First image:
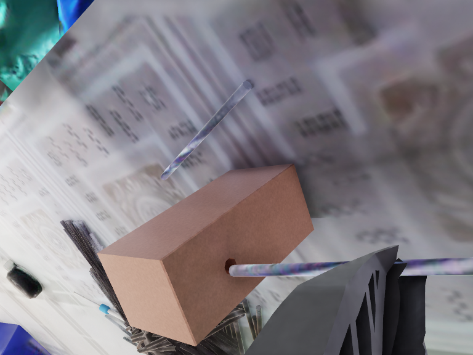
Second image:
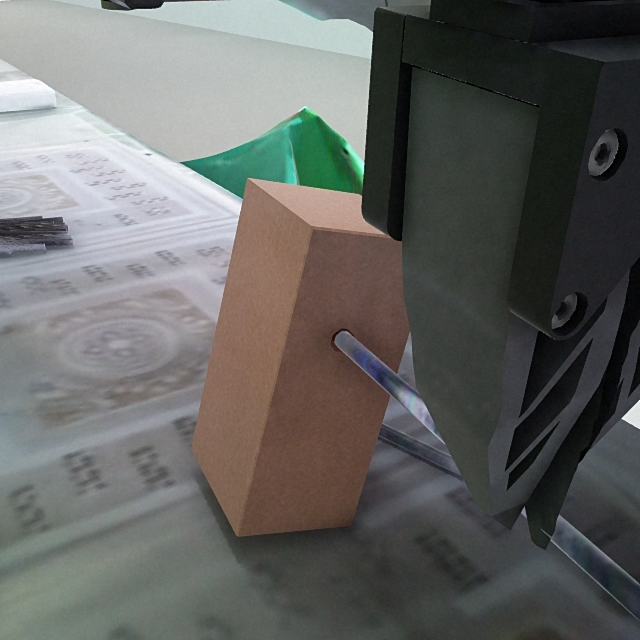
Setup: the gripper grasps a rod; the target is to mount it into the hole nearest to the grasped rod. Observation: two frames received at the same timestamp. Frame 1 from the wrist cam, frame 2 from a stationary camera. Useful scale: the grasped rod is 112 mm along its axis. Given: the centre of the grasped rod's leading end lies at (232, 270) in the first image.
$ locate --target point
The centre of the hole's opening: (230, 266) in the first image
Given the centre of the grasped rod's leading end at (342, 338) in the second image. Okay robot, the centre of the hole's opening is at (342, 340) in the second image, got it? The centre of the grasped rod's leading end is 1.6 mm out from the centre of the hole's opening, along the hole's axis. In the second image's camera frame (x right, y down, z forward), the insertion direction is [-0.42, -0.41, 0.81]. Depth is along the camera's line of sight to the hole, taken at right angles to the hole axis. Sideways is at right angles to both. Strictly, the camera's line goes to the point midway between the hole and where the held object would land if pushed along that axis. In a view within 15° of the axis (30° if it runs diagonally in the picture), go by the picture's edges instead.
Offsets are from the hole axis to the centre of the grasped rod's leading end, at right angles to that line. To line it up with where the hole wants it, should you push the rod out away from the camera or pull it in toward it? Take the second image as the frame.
Push out
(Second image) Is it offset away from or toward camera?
Toward
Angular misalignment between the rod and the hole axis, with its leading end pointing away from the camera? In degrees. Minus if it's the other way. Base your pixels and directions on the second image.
-5
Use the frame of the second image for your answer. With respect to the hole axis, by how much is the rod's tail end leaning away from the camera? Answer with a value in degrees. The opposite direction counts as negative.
5
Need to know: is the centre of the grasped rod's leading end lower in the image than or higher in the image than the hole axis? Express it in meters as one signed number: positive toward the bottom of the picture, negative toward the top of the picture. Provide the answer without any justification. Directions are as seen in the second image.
0.000
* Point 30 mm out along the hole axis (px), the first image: (288, 272)
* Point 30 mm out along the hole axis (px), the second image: (399, 395)
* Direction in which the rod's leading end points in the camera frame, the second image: [-0.50, -0.44, 0.75]
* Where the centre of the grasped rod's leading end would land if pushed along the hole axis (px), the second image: (339, 336)
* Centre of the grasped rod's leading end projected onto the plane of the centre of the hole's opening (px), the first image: (230, 270)
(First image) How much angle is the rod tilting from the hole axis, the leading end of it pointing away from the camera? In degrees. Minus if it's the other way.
2
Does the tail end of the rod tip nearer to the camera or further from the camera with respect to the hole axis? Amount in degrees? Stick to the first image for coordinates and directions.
2 deg nearer
